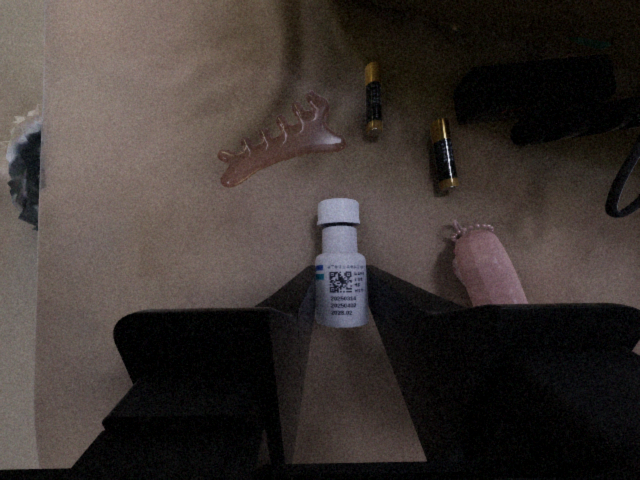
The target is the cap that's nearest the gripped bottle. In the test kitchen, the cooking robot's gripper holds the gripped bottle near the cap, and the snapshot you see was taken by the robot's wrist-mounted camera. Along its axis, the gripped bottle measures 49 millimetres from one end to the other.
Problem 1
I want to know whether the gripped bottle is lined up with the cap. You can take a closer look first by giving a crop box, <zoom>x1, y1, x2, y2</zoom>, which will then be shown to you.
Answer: <zoom>270, 210, 430, 370</zoom>
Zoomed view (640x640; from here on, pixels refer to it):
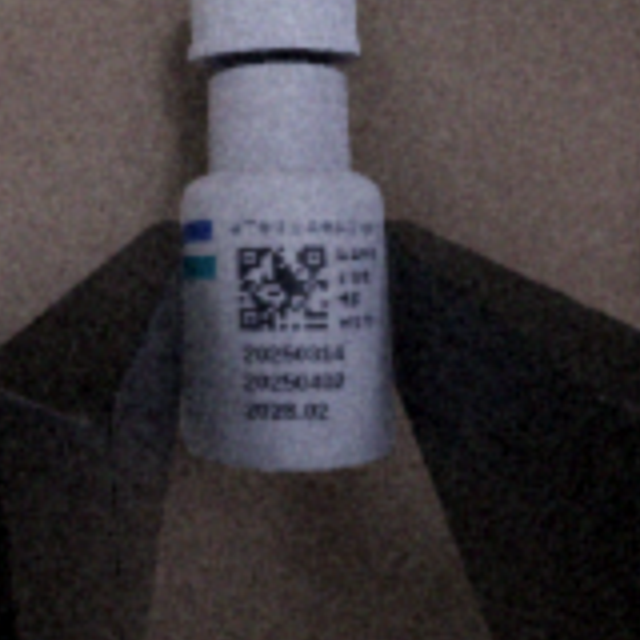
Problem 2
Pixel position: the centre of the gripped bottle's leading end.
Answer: (276, 82)
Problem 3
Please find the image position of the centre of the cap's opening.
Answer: (273, 60)
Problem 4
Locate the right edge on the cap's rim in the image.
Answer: (347, 58)
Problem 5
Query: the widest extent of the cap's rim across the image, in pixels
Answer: 145 px
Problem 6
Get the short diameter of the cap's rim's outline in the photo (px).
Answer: 19 px
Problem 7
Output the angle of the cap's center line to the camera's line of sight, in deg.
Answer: 82 degrees
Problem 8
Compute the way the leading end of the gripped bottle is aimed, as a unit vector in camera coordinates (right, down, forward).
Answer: [-0.01, -0.98, 0.22]
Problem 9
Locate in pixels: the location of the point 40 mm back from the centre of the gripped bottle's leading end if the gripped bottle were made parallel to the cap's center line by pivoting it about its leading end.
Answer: (282, 372)
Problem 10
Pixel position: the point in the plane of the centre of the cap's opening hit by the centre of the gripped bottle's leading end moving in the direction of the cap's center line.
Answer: (276, 56)
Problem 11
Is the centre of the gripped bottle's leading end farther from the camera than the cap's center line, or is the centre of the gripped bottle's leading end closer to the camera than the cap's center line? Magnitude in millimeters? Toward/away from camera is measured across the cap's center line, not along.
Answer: Unclear from this view: probably between 8 mm closer and 11 mm farther. A closer look or another angle would help.
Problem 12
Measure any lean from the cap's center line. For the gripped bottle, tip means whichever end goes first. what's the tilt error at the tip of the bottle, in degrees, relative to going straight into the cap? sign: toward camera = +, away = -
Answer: -9°
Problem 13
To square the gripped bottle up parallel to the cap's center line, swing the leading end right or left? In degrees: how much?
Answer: right, 1 degree
